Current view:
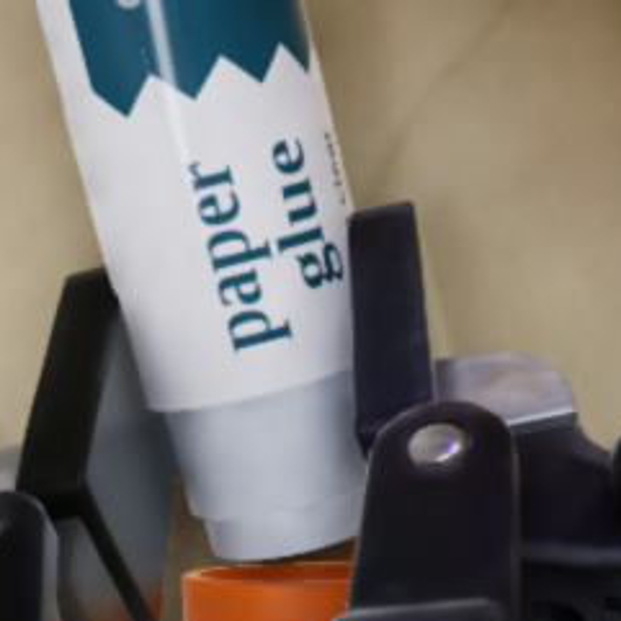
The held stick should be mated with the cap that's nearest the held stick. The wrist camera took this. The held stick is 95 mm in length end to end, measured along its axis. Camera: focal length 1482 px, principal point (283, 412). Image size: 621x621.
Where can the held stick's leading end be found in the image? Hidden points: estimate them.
(304, 526)
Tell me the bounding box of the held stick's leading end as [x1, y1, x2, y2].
[213, 494, 396, 560]
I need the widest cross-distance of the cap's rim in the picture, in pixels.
215 px
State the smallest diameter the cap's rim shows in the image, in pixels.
18 px
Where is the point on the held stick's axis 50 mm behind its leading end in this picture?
(187, 71)
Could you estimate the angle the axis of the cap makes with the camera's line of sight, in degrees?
85°
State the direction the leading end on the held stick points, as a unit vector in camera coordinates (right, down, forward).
[0.24, 0.95, 0.17]
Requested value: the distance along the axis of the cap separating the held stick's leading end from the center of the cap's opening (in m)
0.005 m
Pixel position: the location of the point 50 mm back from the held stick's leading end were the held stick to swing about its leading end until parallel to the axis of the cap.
(296, 72)
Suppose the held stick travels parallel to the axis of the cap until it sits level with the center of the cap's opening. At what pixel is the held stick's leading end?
(305, 574)
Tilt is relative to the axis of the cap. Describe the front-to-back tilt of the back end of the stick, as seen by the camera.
Leaning toward the camera
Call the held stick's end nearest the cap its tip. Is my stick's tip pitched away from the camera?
Yes.
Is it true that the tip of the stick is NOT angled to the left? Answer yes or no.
yes
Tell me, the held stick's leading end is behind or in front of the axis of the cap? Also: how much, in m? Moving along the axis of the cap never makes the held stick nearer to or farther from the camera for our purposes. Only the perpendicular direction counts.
Can't tell exactly from this view: probably between 0.010 m in front and 0.005 m behind. I'd look again from closer, or from another side.
